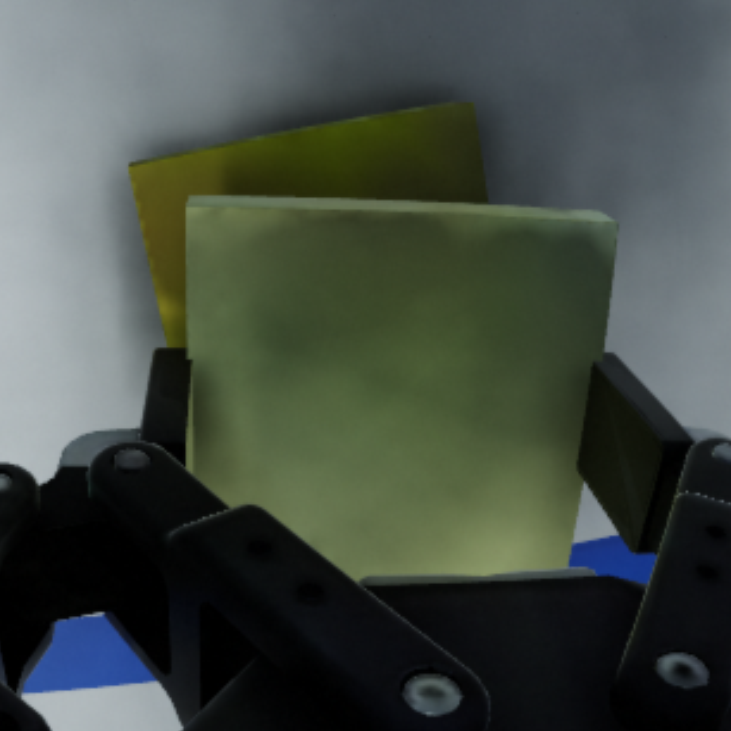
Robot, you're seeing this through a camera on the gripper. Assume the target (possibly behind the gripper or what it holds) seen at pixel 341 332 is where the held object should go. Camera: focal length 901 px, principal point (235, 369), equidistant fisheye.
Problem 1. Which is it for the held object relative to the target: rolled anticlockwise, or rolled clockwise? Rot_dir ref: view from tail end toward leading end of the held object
clockwise
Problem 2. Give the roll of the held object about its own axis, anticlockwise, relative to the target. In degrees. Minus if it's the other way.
-11.9
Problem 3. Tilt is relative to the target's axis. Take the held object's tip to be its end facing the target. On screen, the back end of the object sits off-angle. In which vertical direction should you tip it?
Up
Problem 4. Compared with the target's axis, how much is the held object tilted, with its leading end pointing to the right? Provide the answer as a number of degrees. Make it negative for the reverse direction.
5.4
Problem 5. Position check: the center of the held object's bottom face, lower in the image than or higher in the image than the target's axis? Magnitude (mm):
lower, 5 mm
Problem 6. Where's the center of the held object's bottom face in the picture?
(392, 398)
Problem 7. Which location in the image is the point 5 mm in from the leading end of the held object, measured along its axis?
(396, 408)
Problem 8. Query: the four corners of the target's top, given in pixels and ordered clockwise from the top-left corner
(125, 165), (475, 100), (519, 475), (212, 549)
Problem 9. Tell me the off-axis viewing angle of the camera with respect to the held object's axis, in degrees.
23.8 degrees
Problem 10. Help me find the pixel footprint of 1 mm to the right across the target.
4.4
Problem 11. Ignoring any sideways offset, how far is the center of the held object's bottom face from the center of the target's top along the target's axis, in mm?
31 mm
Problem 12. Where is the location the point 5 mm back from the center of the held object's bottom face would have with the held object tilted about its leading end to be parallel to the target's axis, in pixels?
(399, 407)
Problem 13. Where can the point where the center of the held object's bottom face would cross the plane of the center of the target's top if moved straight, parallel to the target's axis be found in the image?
(354, 354)
